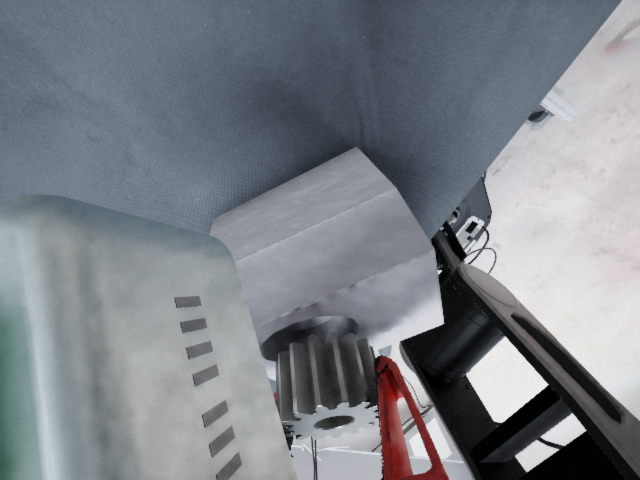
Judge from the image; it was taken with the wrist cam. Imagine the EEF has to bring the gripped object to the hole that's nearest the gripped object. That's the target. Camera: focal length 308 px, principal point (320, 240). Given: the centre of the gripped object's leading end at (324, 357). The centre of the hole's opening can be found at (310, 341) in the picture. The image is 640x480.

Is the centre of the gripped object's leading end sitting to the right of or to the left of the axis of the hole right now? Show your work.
Leading end at (324, 357), hole at (310, 341)
Gap along the axis ≈ 5.9 mm
Pushed straight in, it lands at (321, 344)
Its miss has a component of 9.5 px right
Scale that way ≈ 2.31 px/mm
Offset = 9.5 / 2.31 = 4.1 mm
Answer: right

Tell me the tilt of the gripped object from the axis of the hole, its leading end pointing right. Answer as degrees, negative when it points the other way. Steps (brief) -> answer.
Leading end at (324, 357)
20 mm back along its center line: (332, 407)
If it were straight, that would be at (337, 407)
The difference has a component of 5.5 px left
At about 2.59 px/mm, that's 5.5 / 2.59 = 2.1 mm
Its tail end leans asin(2.1 / 20) = 6° that way, so its leading end points right
Answer: 6

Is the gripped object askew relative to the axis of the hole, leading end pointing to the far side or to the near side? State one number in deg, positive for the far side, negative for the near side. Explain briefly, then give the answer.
If it were straight, the gripped object would be seen about 72° from end-on
It's seen about 65° from end-on
Its tail end leans 72 - 65 = 7° to the near side, so its leading end points to the far side
Answer: 7

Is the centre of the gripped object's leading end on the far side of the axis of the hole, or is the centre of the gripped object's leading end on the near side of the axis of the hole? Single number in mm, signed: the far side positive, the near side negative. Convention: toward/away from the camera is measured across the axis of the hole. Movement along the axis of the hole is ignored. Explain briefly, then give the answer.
Leading end at (324, 357), hole at (310, 341)
Gap along the axis ≈ 5.9 mm
Pushed straight in, it lands at (321, 344)
Its miss has a component of 5.7 px to the far side
Scale that way ≈ 0.86 px/mm
Offset = 5.7 / 0.86 = 6.6 mm
Answer: 6.6

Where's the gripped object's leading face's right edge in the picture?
(372, 348)

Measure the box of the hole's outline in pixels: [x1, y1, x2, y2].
[260, 315, 358, 362]

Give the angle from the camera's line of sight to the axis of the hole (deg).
69
